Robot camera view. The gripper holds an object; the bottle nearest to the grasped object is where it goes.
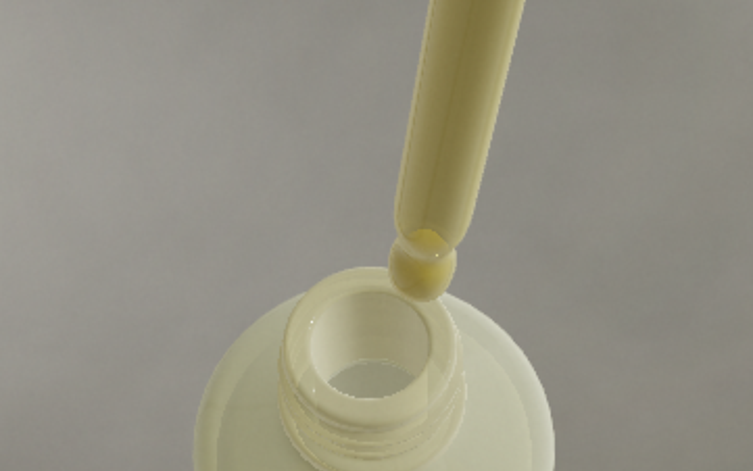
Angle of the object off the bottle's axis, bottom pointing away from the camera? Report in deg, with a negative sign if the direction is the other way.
-6
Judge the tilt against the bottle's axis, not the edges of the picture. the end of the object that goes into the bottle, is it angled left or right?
left
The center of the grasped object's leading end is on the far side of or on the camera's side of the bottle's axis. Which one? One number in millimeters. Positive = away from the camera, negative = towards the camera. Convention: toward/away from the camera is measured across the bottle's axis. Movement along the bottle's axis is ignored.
+1.9
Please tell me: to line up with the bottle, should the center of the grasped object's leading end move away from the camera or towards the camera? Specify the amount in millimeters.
Towards, 1.9 mm
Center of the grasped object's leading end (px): x=417, y=283
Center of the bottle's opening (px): x=369, y=342
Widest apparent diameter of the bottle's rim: 117 px
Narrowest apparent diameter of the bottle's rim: 107 px
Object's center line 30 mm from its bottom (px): x=460, y=78
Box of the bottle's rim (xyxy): [311, 289, 427, 397]
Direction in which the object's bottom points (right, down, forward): [-0.14, 0.46, 0.88]
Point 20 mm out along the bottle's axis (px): x=365, y=248
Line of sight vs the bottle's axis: 24°
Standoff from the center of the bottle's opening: 8.9 mm
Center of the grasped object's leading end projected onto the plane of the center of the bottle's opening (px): x=416, y=324
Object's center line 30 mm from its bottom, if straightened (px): x=420, y=112
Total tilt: 9°
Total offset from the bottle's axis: 4.9 mm
